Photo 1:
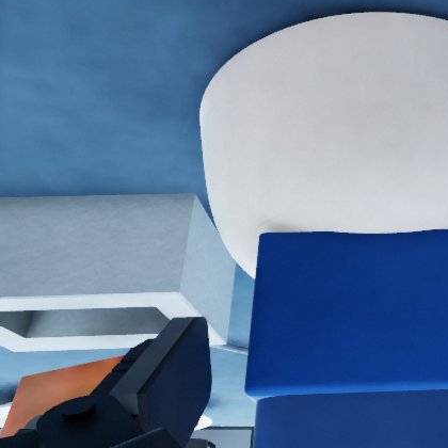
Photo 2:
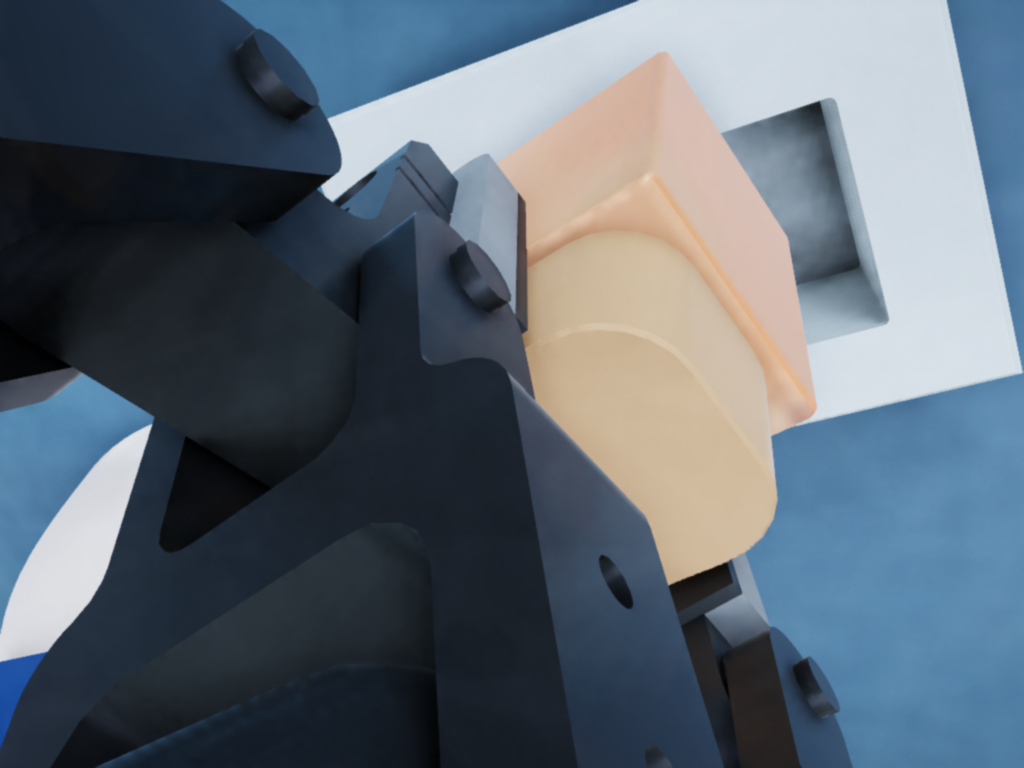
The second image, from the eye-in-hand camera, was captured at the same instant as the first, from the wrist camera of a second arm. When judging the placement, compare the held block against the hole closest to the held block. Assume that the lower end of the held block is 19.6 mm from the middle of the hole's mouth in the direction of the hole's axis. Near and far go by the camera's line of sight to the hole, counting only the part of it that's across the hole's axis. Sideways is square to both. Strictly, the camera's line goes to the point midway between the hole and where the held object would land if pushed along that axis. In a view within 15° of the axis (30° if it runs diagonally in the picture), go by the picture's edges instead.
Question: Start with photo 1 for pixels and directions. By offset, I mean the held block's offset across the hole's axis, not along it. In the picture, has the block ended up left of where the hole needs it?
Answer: No

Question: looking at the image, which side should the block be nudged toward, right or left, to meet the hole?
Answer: left

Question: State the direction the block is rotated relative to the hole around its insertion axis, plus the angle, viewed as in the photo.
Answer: counterclockwise, 15°

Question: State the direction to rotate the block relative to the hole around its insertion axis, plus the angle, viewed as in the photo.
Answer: clockwise, 15°

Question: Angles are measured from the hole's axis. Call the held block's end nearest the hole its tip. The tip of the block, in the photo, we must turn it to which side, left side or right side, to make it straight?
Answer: left

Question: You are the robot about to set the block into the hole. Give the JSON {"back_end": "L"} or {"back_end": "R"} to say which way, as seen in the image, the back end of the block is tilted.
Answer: {"back_end": "L"}

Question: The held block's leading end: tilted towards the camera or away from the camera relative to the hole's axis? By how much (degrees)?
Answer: 12° away

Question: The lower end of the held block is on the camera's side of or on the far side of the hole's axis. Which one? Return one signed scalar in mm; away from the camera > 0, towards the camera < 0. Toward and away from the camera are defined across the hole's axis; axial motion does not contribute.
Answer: 4

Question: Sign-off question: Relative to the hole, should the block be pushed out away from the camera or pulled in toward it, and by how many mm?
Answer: In toward the camera, 4 mm
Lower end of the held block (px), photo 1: (116, 377)
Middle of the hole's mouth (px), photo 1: (86, 323)
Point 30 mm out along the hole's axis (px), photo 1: (68, 401)
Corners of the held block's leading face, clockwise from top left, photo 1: (20, 377), (165, 346), (206, 378), (73, 405)
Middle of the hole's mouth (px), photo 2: (646, 277)
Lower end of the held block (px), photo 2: (535, 268)
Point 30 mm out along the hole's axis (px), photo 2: (630, 337)
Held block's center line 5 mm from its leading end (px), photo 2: (530, 285)
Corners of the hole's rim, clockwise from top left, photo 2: (416, 233), (834, 95), (890, 323), (490, 426)
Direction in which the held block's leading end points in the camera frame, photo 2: [0.15, -0.56, 0.82]
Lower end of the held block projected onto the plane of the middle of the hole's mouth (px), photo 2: (556, 236)
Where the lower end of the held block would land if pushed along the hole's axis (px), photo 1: (125, 329)

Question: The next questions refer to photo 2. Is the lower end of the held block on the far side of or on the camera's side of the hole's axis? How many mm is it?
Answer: 0 mm

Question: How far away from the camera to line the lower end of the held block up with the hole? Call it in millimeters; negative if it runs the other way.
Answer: 0
